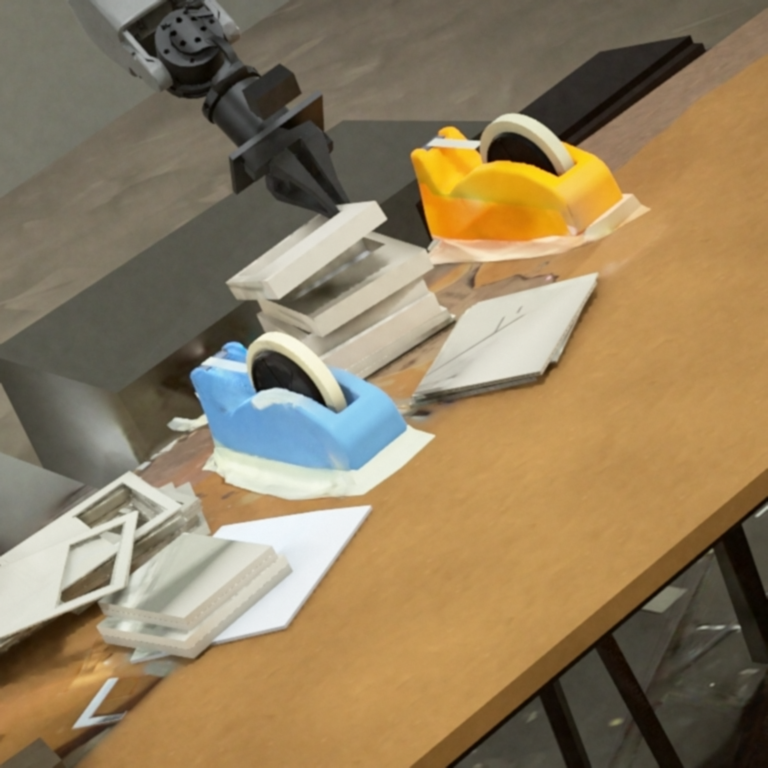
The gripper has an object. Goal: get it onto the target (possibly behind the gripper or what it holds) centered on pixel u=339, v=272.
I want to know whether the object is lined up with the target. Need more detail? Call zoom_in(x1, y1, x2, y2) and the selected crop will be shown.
zoom_in(150, 120, 490, 460)
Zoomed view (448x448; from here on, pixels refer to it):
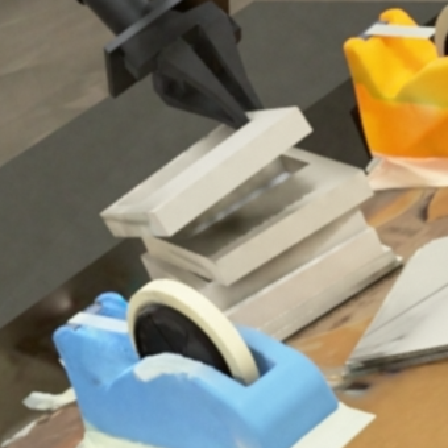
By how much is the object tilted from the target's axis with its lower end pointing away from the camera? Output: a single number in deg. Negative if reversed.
-10
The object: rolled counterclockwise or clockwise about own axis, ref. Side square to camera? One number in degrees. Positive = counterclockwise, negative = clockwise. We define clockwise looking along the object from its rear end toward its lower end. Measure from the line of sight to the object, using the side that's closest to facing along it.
16
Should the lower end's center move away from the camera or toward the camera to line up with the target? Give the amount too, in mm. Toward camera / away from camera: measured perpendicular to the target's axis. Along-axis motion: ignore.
Can't tell exactly from this view: probably between 2.0 mm toward and 9.0 mm away. A closer look or another angle would help.
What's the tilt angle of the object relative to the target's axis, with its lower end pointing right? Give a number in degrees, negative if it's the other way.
9
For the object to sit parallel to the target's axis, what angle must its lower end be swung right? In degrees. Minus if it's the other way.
-9
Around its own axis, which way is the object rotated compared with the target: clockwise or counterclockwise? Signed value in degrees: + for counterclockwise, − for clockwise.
-1
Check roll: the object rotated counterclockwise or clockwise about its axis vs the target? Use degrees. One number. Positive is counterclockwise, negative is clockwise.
-1
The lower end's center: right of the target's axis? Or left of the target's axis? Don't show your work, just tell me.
Left
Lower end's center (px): [212, 184]
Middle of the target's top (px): [249, 200]
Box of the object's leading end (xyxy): [115, 130, 312, 237]
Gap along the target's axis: 23.1 mm
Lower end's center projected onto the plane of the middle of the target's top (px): [226, 214]
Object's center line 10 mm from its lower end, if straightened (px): [206, 171]
